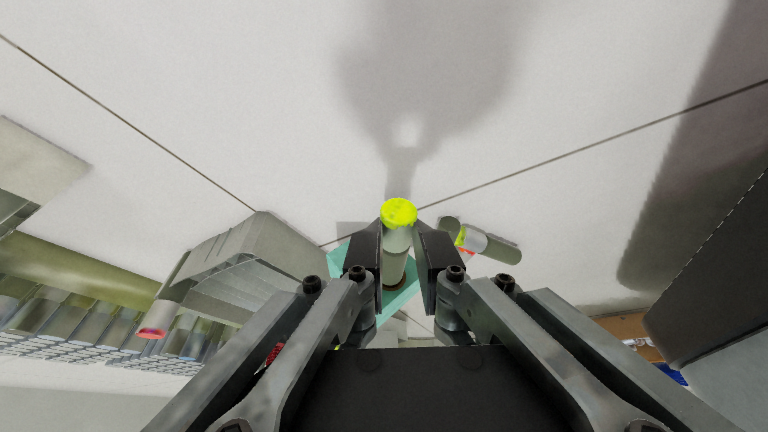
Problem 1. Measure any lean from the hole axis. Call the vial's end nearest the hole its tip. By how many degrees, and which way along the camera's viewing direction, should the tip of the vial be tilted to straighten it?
4° toward the camera

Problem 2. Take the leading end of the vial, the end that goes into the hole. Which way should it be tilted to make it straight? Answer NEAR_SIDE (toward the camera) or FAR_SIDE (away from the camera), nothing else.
NEAR_SIDE
